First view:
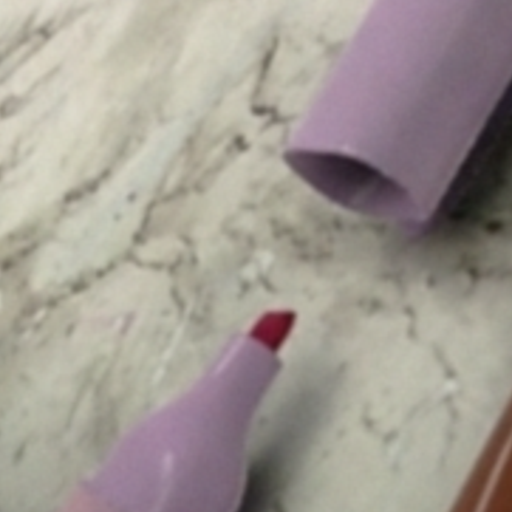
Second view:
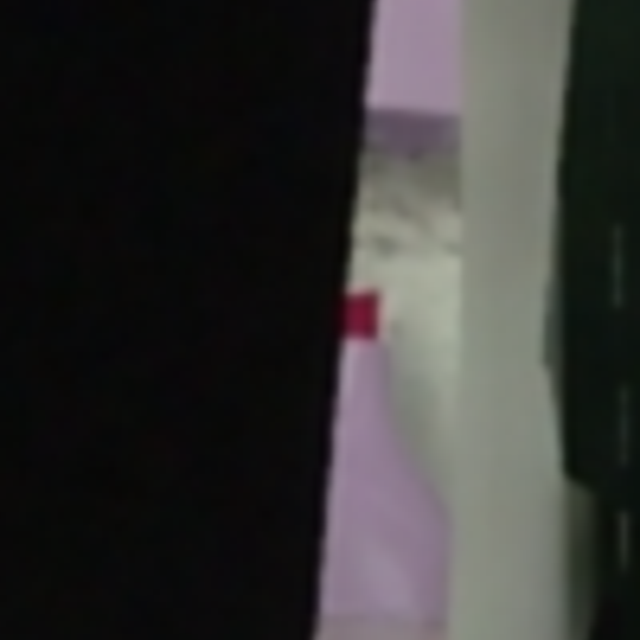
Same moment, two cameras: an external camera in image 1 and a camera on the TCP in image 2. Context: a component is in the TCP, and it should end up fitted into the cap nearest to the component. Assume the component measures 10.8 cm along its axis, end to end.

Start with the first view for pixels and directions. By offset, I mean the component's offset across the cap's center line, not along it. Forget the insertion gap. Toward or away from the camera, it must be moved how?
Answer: Toward the camera
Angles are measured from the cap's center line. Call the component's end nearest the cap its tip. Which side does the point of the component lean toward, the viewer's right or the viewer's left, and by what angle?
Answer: The viewer's right, 3°
